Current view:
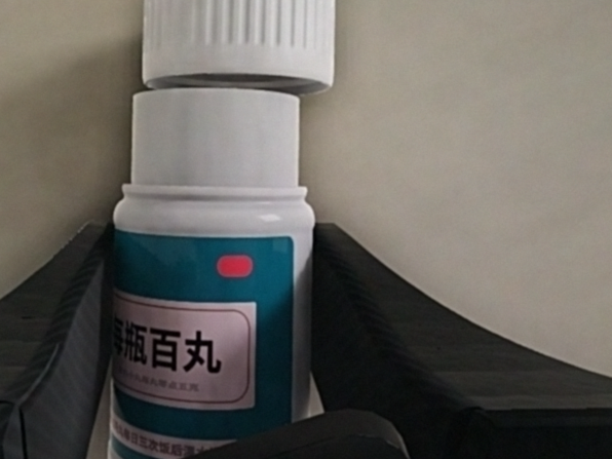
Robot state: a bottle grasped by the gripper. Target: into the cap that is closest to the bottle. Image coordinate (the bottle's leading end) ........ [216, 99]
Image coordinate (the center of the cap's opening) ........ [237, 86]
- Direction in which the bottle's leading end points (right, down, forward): [0.02, -1.00, 0.03]
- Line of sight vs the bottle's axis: 83.2 deg
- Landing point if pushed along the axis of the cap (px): [216, 84]
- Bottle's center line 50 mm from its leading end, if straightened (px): [210, 371]

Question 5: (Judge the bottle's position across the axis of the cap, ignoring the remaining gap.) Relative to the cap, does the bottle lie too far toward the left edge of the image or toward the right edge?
It lies too far toward the left edge.

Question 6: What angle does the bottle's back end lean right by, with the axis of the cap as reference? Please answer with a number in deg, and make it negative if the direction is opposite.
+0.3

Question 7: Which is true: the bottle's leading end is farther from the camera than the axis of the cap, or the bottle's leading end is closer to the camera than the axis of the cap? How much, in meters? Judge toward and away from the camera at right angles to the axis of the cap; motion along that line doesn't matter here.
Closer, 0.002 m
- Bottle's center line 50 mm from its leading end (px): [211, 372]
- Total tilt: 0.6 deg
